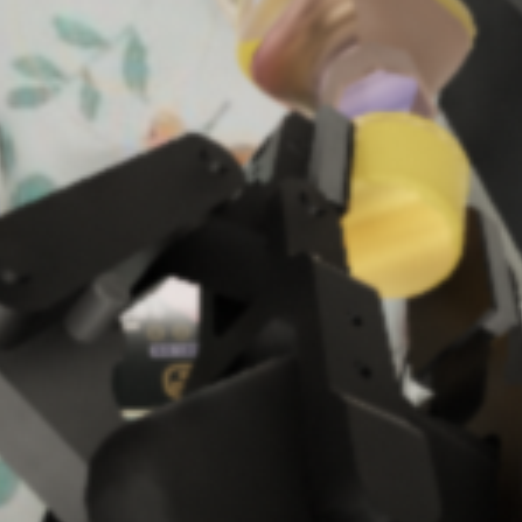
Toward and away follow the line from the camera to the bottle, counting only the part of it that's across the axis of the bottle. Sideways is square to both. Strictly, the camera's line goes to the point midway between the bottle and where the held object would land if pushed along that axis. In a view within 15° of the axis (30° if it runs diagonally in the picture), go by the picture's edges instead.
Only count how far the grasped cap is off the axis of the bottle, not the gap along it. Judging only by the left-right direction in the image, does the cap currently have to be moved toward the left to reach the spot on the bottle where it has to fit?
No
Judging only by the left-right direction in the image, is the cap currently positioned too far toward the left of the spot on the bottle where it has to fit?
Yes
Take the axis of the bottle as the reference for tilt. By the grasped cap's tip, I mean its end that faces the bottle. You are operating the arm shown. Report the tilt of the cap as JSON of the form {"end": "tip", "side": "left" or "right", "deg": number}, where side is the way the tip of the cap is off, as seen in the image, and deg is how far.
{"end": "tip", "side": "right", "deg": 15}
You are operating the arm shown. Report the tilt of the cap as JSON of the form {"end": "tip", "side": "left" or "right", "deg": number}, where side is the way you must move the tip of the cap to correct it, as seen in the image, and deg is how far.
{"end": "tip", "side": "left", "deg": 15}
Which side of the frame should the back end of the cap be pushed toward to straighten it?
Right
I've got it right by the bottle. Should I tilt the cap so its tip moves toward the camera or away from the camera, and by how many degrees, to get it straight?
Tip away from the camera, 7°
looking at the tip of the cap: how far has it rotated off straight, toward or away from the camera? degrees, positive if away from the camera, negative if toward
-7°
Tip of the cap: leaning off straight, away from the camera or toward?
Toward
